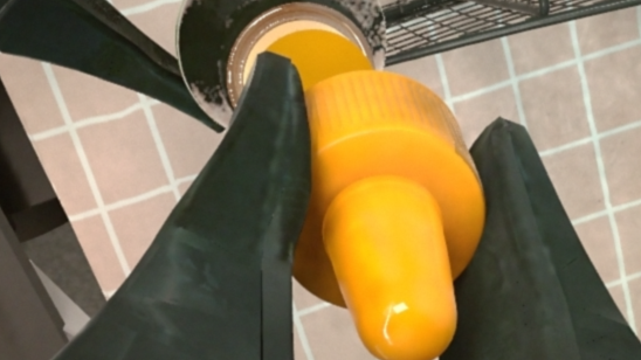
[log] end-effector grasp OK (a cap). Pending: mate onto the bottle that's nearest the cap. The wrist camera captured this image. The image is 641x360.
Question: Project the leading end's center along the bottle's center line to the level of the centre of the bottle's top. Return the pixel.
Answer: (335, 117)
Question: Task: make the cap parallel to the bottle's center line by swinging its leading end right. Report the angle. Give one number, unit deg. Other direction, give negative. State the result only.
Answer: -3.4
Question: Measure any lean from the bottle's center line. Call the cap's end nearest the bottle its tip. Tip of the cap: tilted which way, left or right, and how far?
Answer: 3.4° to the right
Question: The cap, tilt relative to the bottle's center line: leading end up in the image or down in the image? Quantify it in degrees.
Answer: 10.4 degrees up
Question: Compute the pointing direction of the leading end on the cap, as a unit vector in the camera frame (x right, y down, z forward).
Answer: [-0.12, -0.44, 0.89]
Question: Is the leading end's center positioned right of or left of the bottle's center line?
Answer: right
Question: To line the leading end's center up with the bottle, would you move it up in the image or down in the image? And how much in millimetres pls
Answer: 4.5 mm up
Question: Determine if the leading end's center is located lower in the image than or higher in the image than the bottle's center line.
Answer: lower
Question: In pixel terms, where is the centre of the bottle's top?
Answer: (313, 95)
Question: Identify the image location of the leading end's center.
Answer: (365, 163)
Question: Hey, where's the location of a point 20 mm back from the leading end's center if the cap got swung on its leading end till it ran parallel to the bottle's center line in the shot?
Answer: (390, 202)
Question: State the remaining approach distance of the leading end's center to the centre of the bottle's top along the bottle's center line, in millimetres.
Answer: Unclear from nearly end-on: roughly 21 to 39 mm. A side view would help.
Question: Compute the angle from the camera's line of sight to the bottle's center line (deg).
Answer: 12.8
